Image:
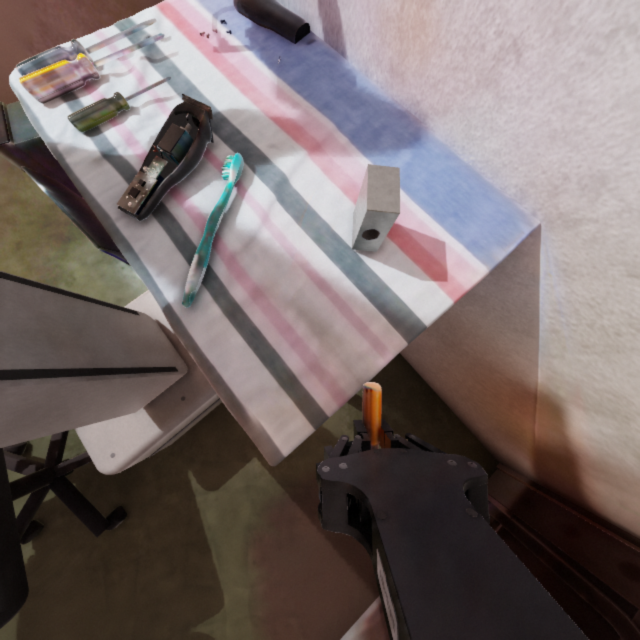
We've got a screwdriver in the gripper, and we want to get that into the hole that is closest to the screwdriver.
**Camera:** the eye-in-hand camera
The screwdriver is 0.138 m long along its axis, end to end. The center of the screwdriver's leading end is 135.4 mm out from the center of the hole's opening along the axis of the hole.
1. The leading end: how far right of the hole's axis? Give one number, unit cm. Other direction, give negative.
0.34
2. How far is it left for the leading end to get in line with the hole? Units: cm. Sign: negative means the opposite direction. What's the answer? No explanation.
0.34
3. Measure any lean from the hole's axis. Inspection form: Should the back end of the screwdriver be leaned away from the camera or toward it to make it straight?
The back end should be leaned 15° toward the camera.
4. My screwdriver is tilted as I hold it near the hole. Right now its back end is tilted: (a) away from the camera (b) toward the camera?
a
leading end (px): [371, 383]
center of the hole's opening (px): [370, 234]
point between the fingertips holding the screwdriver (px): [369, 430]
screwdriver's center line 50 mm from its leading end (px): [371, 443]
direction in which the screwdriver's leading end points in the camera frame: [-0.01, -1.00, -0.04]
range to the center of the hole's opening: 21.7 cm
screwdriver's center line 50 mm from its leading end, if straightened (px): [370, 451]
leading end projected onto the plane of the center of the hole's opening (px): [374, 235]
